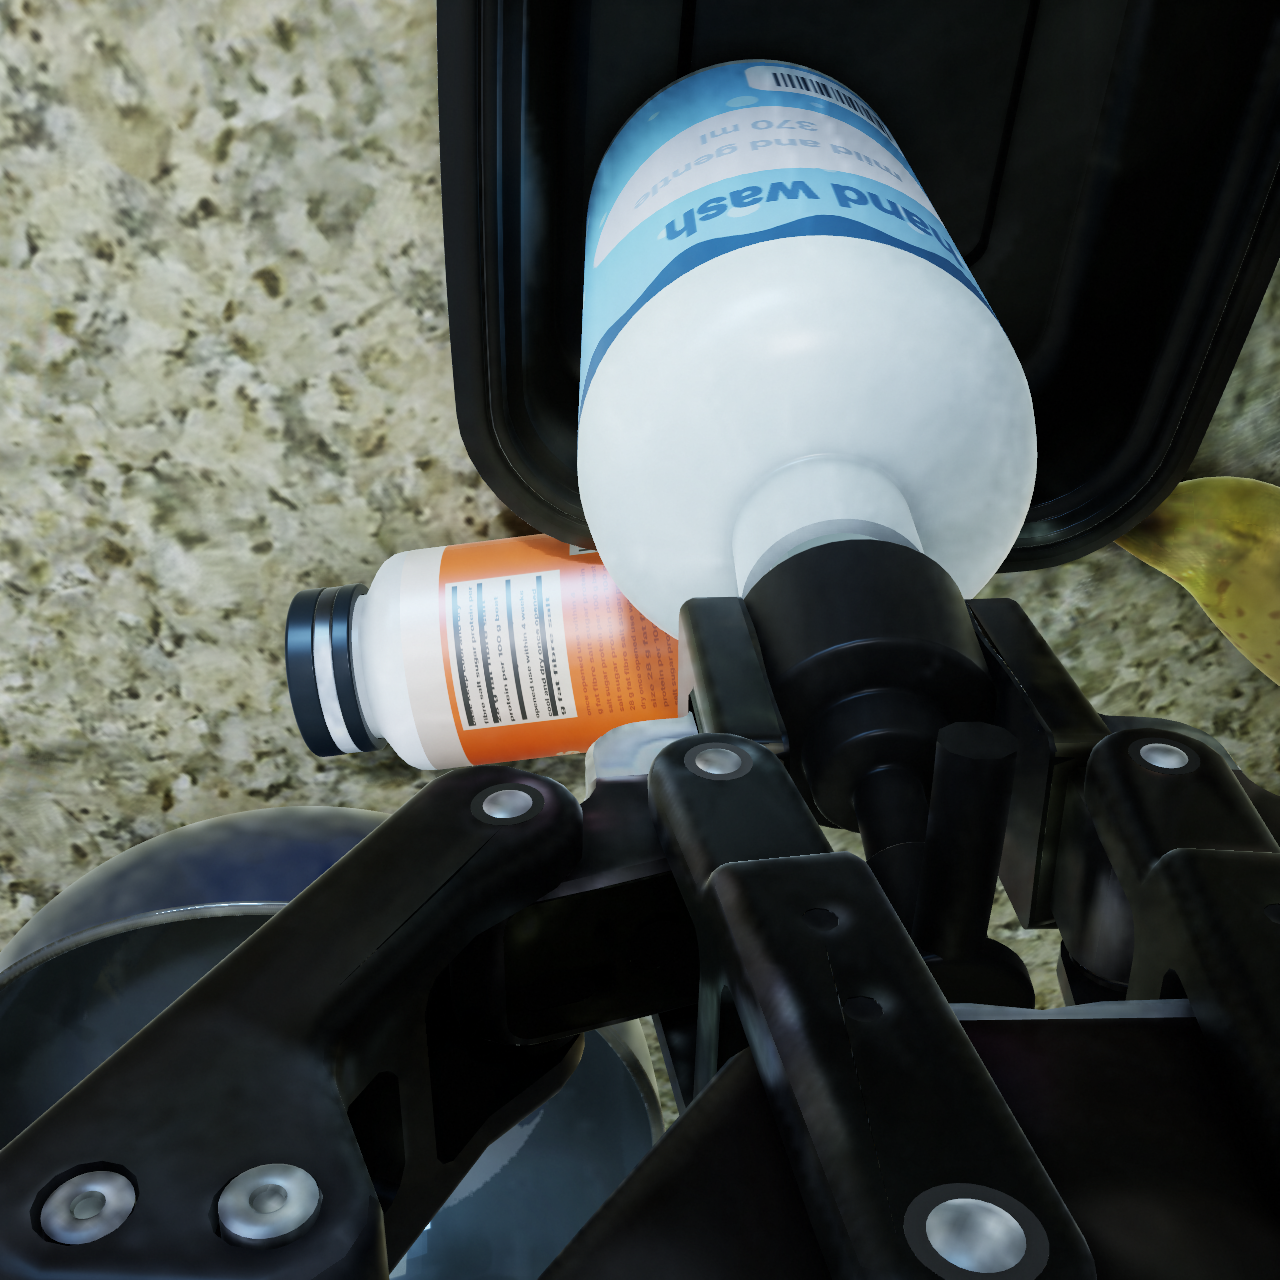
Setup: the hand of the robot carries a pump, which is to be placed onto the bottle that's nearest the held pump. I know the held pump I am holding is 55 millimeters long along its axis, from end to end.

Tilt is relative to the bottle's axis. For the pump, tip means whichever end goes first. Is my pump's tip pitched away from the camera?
No.

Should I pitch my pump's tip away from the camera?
Yes.

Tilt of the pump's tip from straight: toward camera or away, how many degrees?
Toward, 4.3°

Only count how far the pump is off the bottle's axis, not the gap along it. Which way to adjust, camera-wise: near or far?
Far.

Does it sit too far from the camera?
No.
